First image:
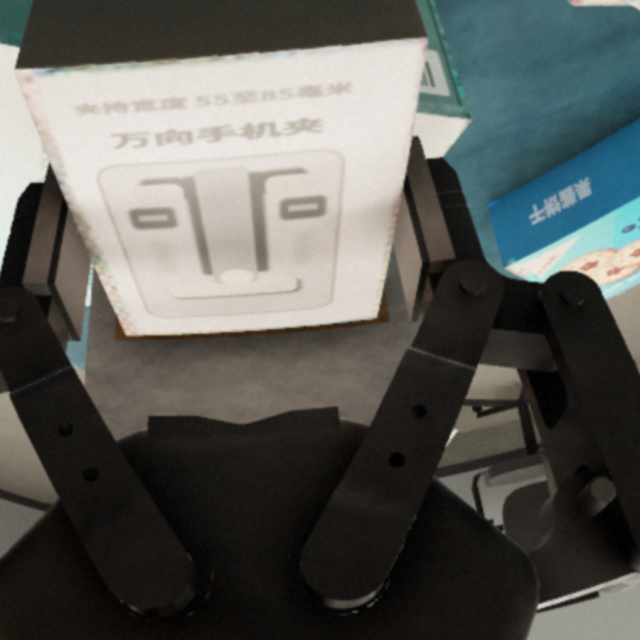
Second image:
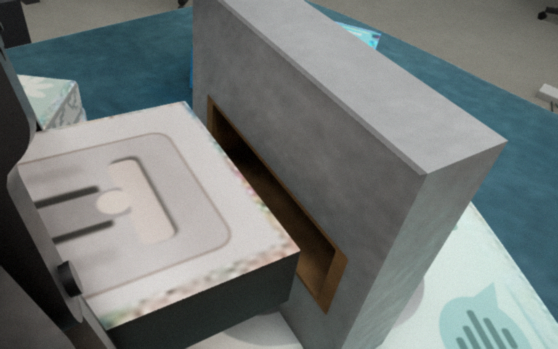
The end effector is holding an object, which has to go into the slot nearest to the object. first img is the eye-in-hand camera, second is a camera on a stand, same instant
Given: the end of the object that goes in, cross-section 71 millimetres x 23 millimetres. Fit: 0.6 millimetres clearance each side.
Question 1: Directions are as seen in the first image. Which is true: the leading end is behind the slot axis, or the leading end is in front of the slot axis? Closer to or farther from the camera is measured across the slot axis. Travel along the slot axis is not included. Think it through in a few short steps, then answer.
The first image: leading end at [248, 295], slot at [249, 294]
The second image: leading end at [232, 190], slot at [260, 193]
Let g be the gap along the axis, d the offset away from the first image's camera, and s the offset to the right in the first image
s ≈ -0.1 mm
In the first image it looks -0.1 mm out along the axis: 0.42 g + 0.91 d = -0.1
In the second image it looks 8.0 mm out along the axis: 0.91 g + 0.29 d + 0.31 s = 8.0
Solving: g = 10.4 mm, d = -4.9 mm
So: In front
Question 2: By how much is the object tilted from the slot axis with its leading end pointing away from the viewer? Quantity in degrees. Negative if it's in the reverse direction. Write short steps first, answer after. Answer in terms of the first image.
If it were straight, the object would be seen about 25° from end-on
It's seen about 26° from end-on
Its back end leans 26 - 25 = 1° away from the viewer, so its leading end points toward the viewer
So: -1
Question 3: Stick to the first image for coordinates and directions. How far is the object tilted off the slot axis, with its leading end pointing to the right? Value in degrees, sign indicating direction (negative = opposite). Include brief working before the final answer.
Leading end at [248, 295]
50 mm back along its center line: [232, 203]
If it were straight, that would be at [231, 206]
The difference has a component of 1.0 px to the right
At about 4.33 px/mm, that's 1.0 / 4.33 = 0.2 mm
Its back end leans asin(0.2 / 50) = 0° that way
So: 0
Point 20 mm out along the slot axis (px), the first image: [243, 265]
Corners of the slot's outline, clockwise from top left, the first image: [133, 266], [363, 249], [373, 319], [129, 335]
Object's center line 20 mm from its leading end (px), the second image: [170, 211]
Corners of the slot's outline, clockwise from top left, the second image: [213, 103], [336, 250], [318, 300], [211, 155]
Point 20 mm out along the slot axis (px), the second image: [204, 212]
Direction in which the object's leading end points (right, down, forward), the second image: [0.84, -0.29, 0.46]
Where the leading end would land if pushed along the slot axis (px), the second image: [261, 180]
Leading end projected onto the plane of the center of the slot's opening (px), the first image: [251, 309]
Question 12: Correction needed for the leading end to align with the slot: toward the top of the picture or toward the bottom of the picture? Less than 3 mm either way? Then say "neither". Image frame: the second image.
Down
